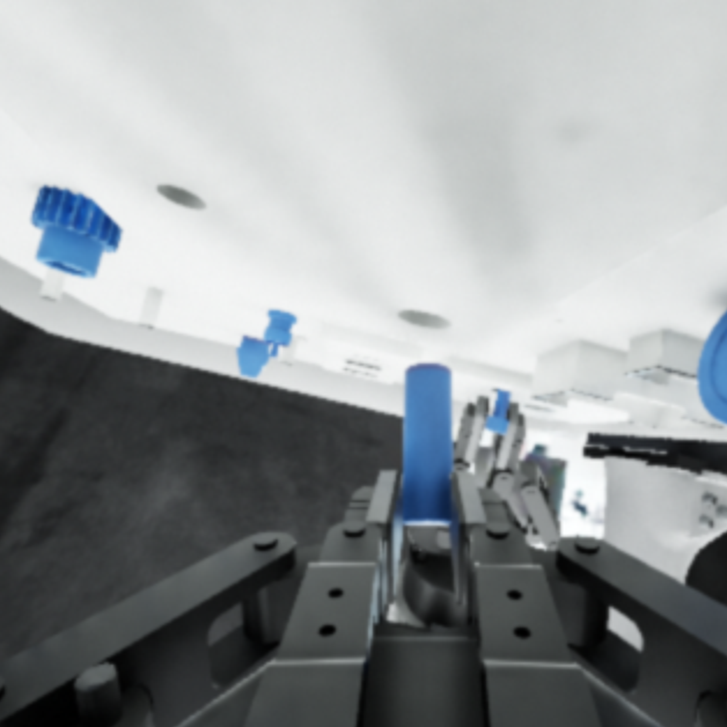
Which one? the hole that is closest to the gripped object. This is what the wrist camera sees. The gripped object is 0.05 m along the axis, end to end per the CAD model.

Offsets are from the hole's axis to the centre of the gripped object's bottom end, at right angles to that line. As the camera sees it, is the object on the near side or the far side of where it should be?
the far side
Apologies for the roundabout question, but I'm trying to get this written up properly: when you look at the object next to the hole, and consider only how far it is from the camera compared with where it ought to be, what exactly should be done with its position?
Move it closer to the camera
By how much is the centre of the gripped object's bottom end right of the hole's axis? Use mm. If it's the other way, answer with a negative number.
4.4
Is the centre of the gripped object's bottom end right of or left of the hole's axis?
right
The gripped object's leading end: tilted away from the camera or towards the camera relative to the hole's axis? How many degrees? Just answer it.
12° away
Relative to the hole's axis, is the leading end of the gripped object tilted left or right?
left
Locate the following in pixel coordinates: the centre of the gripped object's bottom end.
[428, 371]
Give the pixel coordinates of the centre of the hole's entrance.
[424, 320]
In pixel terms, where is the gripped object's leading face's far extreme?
[427, 379]
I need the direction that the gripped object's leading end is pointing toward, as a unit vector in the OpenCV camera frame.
[0.00, -0.95, 0.30]
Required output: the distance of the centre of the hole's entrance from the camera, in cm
15.5 cm
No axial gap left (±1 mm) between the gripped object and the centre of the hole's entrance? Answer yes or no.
no
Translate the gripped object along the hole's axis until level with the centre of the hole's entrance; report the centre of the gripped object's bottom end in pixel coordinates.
[435, 336]
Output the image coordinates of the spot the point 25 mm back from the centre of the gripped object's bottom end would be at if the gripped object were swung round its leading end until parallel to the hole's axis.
[413, 443]
